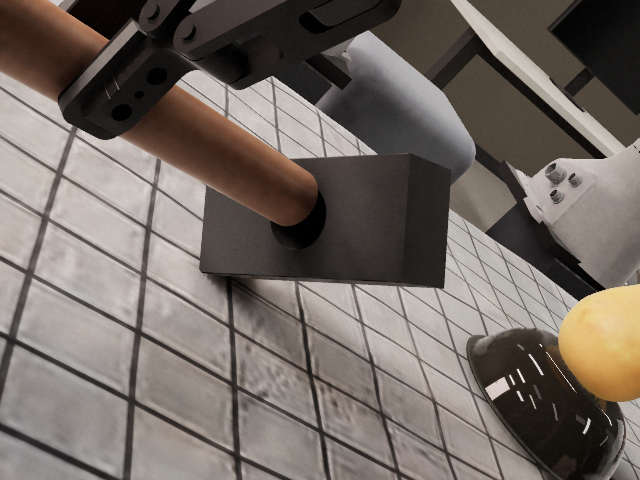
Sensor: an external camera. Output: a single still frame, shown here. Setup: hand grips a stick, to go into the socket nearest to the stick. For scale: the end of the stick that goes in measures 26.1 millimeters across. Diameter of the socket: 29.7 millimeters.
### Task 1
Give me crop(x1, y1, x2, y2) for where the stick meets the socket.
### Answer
crop(160, 60, 380, 280)
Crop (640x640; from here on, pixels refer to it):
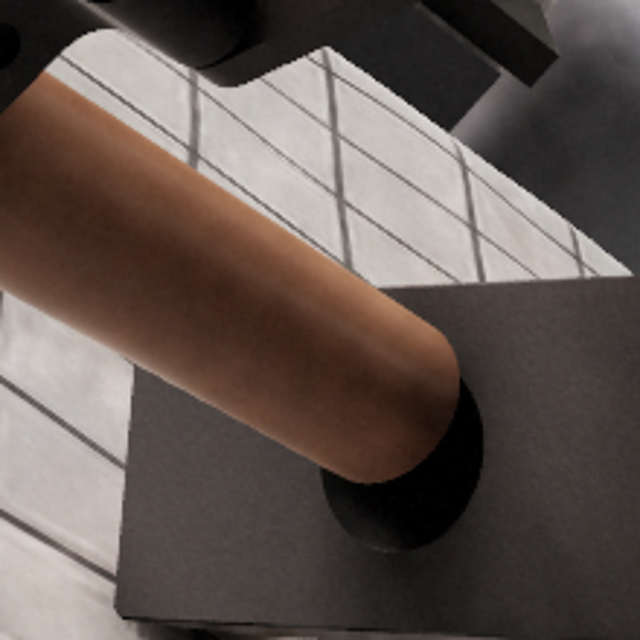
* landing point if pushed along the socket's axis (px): (400, 405)
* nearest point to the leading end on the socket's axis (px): (388, 450)
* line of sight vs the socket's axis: 36 degrees
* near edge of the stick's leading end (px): (456, 417)
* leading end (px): (388, 402)
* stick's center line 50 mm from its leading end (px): (175, 272)

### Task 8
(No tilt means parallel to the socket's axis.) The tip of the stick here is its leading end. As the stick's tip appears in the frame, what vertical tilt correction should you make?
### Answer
Tip tilted up

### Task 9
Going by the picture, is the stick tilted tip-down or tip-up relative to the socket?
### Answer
tip-down
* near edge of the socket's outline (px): (480, 472)

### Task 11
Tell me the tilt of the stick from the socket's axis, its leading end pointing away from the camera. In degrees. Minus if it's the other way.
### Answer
-4

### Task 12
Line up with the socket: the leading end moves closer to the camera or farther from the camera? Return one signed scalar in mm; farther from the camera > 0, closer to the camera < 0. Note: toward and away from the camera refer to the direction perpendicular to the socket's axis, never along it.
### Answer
-2.0
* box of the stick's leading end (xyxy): [317, 321, 462, 485]
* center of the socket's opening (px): (400, 452)
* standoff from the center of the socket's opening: 3.0 mm
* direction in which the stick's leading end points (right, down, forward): [0.54, 0.31, 0.78]
